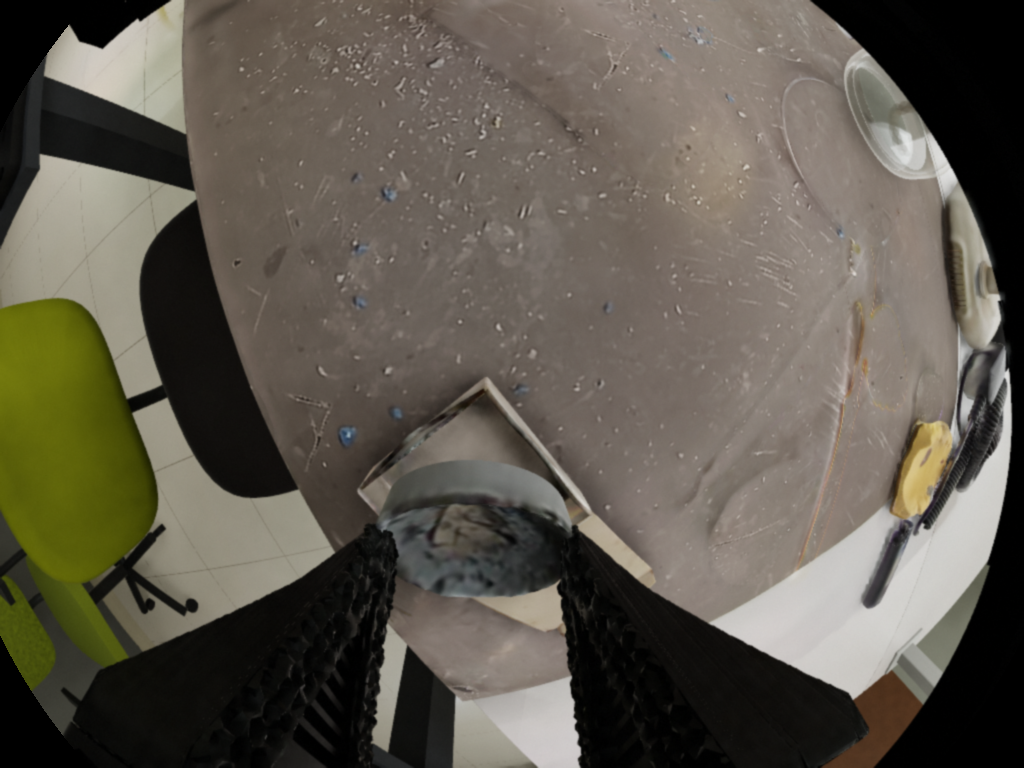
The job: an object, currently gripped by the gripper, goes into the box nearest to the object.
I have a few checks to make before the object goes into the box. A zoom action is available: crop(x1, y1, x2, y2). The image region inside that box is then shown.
crop(220, 280, 640, 700)
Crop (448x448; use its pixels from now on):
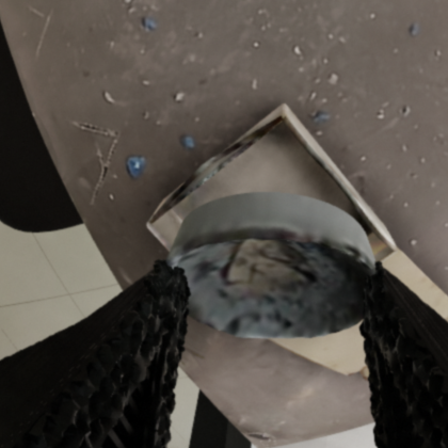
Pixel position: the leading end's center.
(272, 255)
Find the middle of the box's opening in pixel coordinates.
(272, 243)
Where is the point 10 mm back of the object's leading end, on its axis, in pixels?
(271, 288)
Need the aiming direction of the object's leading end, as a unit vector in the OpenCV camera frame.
[-0.04, -0.57, 0.82]
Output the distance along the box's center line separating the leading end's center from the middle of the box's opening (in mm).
11.2 mm
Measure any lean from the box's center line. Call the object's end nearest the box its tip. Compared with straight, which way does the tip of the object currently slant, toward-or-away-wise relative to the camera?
Toward the camera
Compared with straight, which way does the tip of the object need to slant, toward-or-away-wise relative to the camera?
Away from the camera
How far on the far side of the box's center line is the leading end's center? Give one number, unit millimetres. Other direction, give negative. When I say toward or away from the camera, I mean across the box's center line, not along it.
-3.1
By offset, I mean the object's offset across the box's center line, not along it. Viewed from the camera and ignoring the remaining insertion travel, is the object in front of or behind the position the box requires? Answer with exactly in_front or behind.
in_front
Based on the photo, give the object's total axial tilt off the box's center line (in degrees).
22°
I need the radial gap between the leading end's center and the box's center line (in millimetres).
3.1 mm
